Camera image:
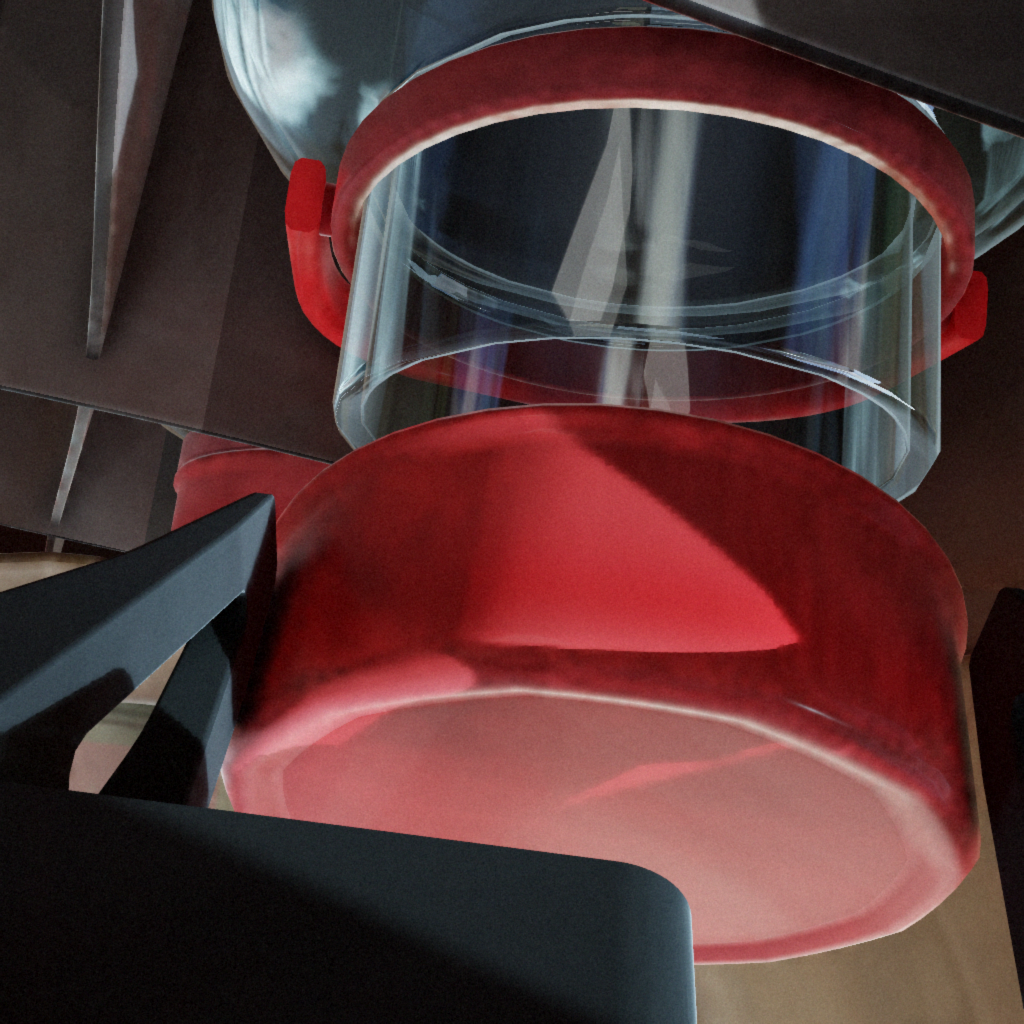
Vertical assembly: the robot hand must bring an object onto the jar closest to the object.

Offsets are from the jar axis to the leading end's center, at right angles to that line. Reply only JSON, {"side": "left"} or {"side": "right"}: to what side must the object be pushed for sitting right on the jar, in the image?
{"side": "right"}

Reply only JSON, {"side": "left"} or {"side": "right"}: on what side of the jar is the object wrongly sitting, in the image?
{"side": "left"}

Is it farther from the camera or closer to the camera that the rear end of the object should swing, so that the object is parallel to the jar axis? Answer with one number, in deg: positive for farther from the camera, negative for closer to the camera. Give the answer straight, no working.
21
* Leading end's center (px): [602, 633]
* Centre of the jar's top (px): [625, 461]
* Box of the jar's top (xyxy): [333, 336, 938, 539]
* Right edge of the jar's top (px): [926, 484]
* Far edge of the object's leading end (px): [591, 776]
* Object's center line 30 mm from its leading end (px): [586, 809]
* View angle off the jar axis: 71°
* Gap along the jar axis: 29.4 mm
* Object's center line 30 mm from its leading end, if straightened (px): [586, 825]
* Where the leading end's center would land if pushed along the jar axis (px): [616, 461]
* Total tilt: 21°
